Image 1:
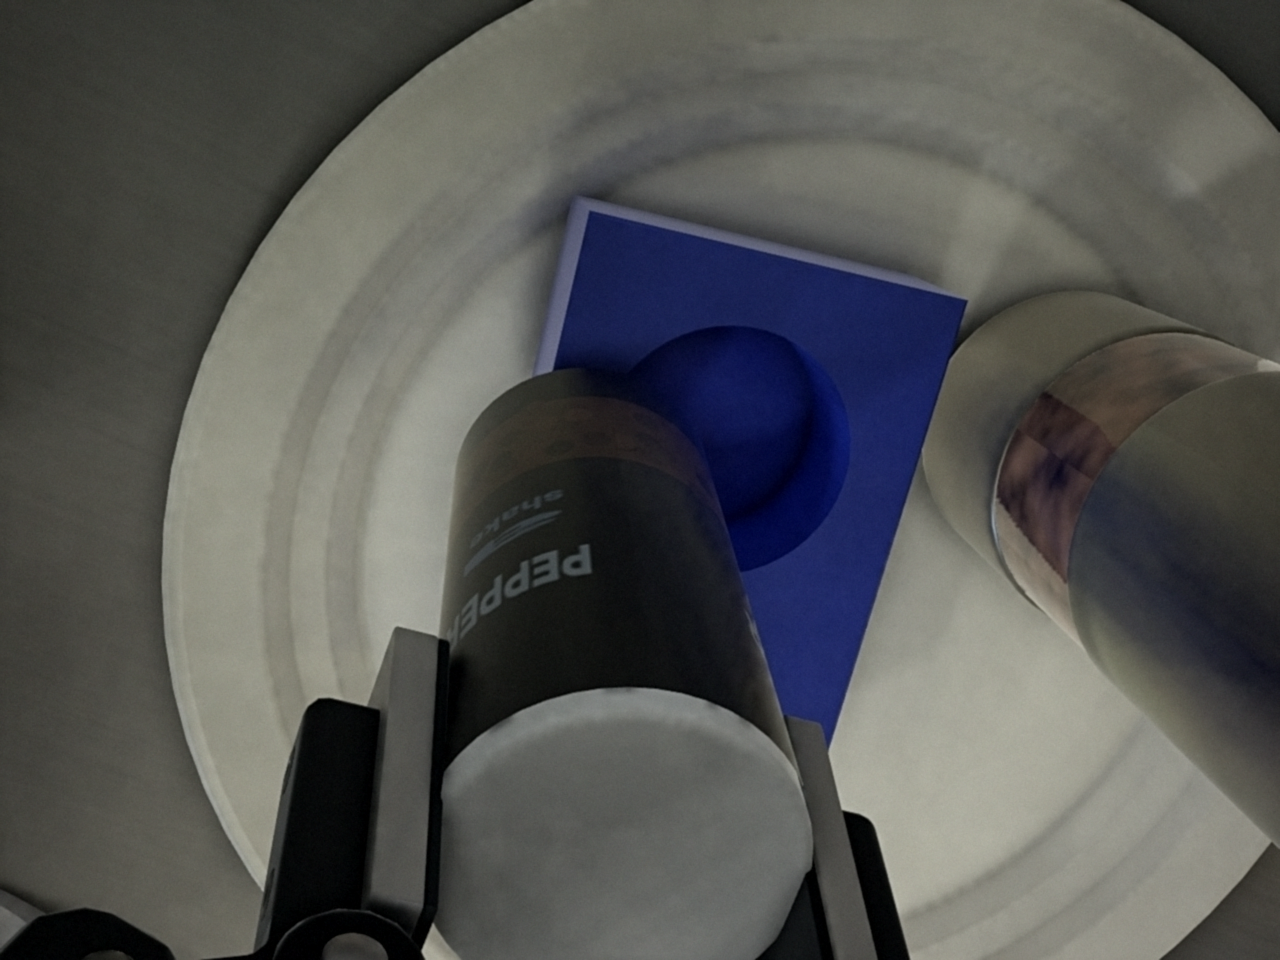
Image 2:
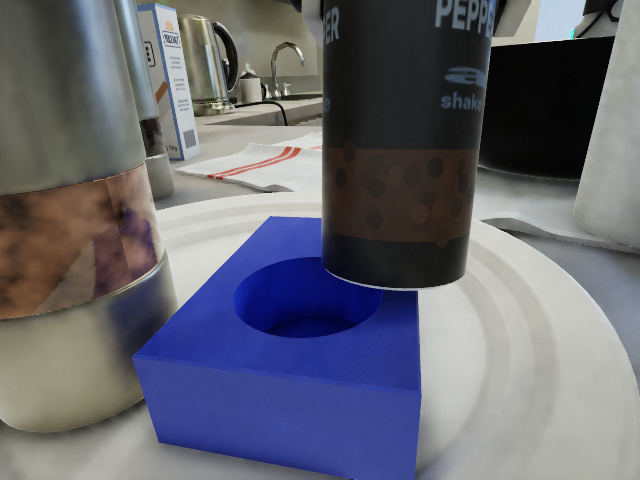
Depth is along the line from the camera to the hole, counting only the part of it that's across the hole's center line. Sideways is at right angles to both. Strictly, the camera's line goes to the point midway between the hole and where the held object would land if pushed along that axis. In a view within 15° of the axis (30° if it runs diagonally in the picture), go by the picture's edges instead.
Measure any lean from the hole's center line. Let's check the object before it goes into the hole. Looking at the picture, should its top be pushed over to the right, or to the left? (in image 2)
Left
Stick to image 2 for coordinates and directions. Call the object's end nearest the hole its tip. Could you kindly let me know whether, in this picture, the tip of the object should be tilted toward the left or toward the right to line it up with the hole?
The tip should be tilted toward the right.
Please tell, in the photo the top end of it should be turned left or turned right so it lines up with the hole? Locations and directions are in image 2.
left
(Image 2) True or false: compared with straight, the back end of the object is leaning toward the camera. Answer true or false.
false
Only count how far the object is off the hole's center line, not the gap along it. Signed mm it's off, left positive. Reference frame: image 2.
-23.6 mm
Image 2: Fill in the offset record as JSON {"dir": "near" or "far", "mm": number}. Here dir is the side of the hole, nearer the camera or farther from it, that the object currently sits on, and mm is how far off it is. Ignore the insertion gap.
{"dir": "far", "mm": 4.5}
